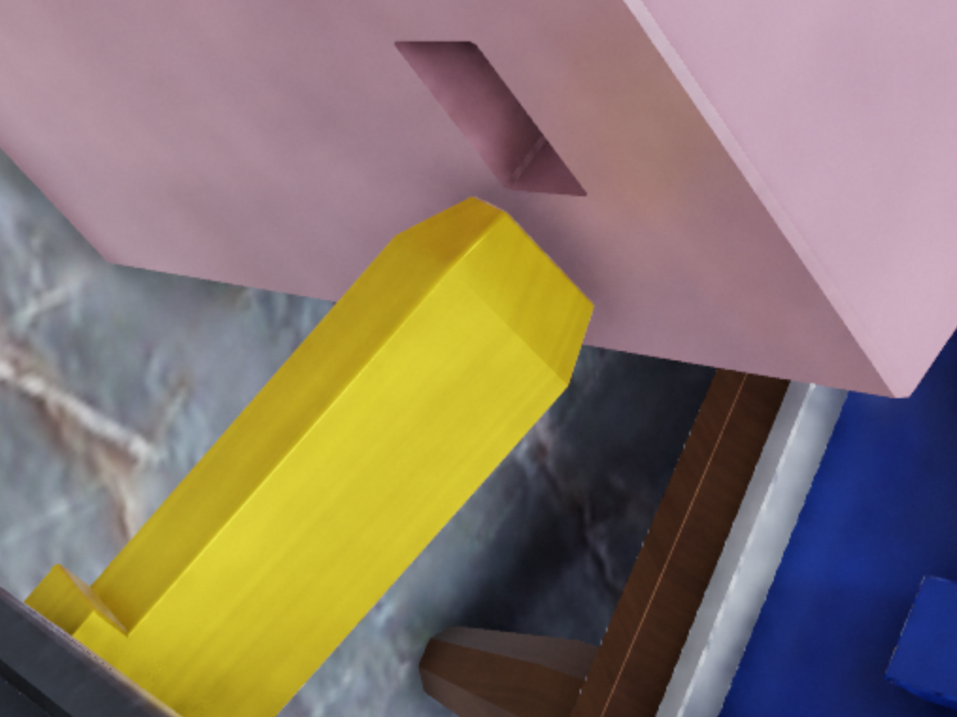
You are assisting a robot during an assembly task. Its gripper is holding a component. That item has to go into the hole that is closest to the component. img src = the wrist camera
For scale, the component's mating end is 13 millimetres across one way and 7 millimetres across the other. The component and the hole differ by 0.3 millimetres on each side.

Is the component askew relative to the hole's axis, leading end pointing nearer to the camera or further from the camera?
nearer

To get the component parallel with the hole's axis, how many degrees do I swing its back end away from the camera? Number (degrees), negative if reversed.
-15

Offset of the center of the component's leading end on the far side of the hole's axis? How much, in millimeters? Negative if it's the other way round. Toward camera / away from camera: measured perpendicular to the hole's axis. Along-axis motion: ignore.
3

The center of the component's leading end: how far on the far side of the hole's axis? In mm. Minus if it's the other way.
3

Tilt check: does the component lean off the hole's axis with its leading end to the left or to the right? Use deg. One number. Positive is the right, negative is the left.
5

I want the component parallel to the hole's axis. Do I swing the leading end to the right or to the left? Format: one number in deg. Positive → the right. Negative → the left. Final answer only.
-5

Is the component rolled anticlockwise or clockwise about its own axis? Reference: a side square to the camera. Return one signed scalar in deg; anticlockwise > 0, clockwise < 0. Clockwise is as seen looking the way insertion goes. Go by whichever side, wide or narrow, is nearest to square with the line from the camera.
-36
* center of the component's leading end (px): (535, 250)
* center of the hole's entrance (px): (490, 119)
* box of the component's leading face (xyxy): [465, 186, 605, 312]
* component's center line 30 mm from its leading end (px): (219, 610)
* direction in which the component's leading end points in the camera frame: [0.65, -0.75, -0.08]
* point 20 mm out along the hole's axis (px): (303, 367)
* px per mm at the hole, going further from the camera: 7.3
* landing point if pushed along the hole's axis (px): (571, 201)
